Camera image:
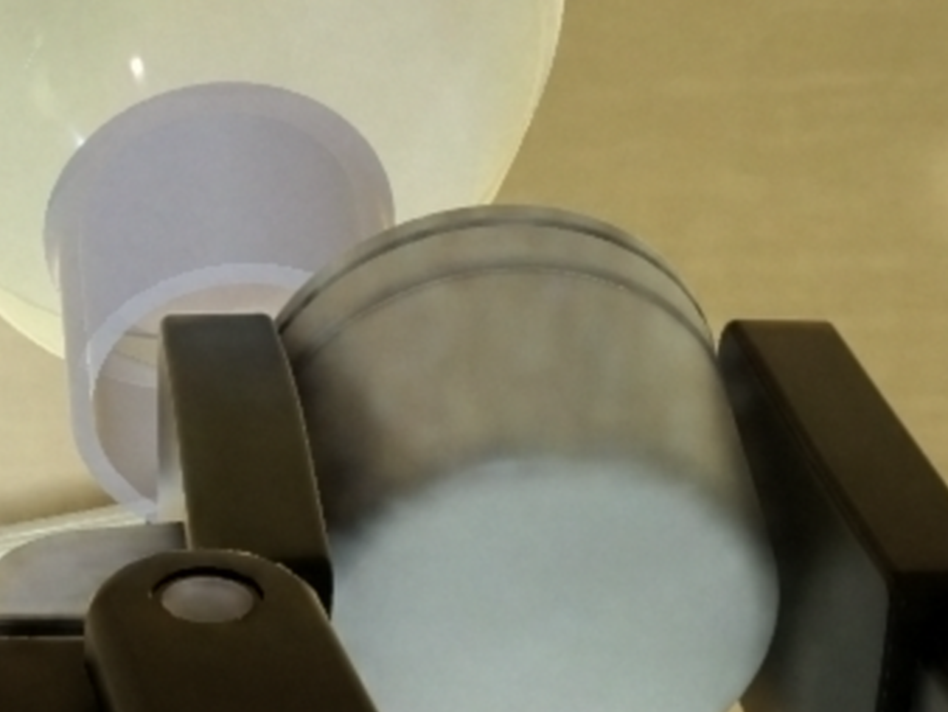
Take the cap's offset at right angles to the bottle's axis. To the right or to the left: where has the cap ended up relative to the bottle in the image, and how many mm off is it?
To the right, 16.1 mm
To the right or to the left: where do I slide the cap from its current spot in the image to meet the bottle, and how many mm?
To the left, 16.1 mm
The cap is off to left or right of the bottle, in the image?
Right
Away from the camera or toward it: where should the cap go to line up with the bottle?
Away from it
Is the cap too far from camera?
No
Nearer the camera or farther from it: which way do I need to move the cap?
Farther from it.
